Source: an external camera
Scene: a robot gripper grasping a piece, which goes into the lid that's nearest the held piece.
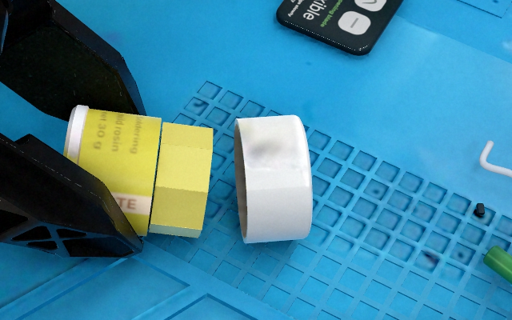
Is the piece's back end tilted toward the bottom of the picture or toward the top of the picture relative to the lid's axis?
Up
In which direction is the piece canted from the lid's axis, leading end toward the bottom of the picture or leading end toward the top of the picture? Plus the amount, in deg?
Down, 11°
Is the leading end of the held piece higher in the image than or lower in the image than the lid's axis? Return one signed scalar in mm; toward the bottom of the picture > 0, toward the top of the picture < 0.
0.0
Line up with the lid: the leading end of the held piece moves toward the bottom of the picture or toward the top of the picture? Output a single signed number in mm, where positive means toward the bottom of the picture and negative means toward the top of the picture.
0.0
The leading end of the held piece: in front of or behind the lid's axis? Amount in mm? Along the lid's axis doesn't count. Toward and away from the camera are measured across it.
Unclear from this view: somewhere between 4.0 mm in front and 11.0 mm behind. I'd look again from closer, or from another side.
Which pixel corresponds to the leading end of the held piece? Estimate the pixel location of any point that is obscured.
(205, 183)
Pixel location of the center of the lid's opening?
(240, 181)
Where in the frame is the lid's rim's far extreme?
(235, 181)
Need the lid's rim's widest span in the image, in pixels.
115 px
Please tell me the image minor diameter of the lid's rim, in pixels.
10 px
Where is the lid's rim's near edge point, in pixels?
(245, 180)
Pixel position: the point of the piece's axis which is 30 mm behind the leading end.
(96, 170)
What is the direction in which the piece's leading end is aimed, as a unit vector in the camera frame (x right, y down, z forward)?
[0.99, 0.13, 0.10]
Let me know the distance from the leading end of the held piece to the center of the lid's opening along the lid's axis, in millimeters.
9.6 mm
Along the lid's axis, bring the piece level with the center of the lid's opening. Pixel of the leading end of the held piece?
(240, 181)
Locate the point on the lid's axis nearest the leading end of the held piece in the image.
(205, 183)
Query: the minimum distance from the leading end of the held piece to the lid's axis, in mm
0.1 mm
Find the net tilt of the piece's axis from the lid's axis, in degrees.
11°
